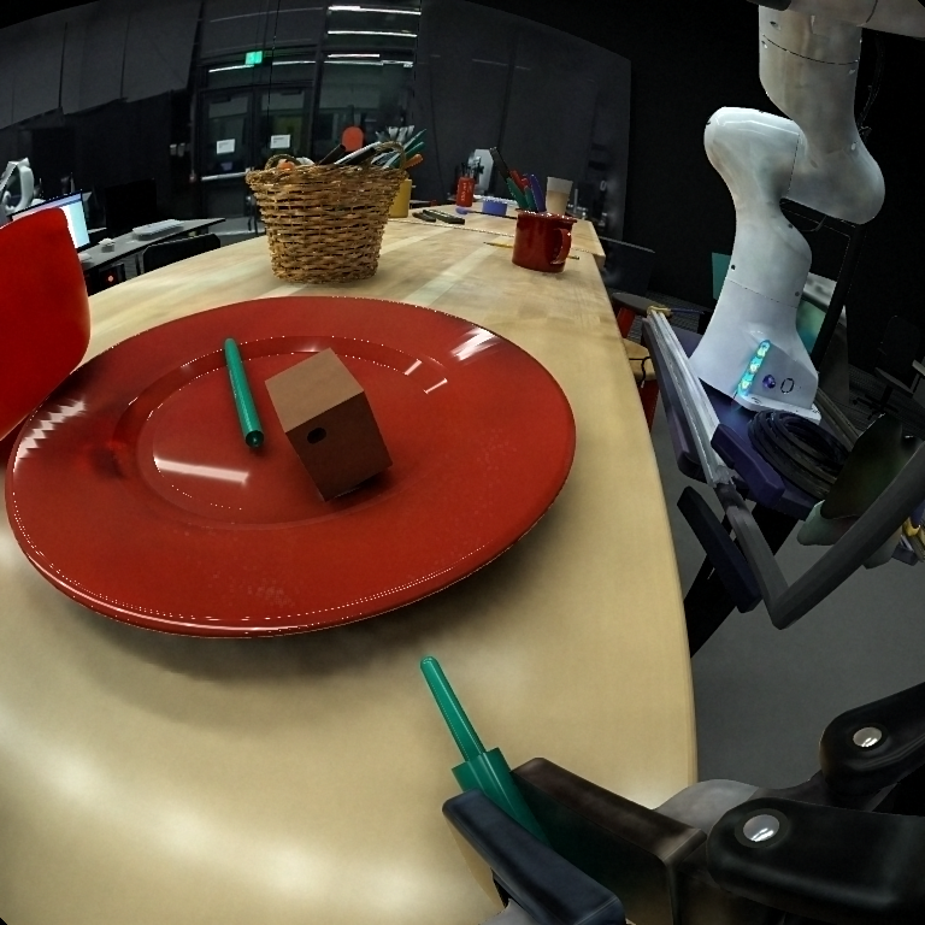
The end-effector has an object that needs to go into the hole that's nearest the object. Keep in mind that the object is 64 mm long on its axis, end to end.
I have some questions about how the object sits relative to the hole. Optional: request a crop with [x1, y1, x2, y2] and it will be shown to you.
[250, 360, 760, 870]
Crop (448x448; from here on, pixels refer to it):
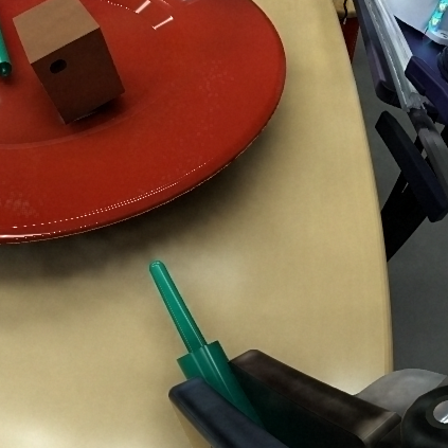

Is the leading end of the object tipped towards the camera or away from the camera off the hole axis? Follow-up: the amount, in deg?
7° towards
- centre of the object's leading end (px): x=154, y=262
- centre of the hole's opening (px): x=58, y=66
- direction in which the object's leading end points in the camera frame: [-0.44, -0.68, 0.59]
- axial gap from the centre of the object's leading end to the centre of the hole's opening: 83.9 mm
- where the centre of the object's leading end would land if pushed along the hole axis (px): x=49, y=70
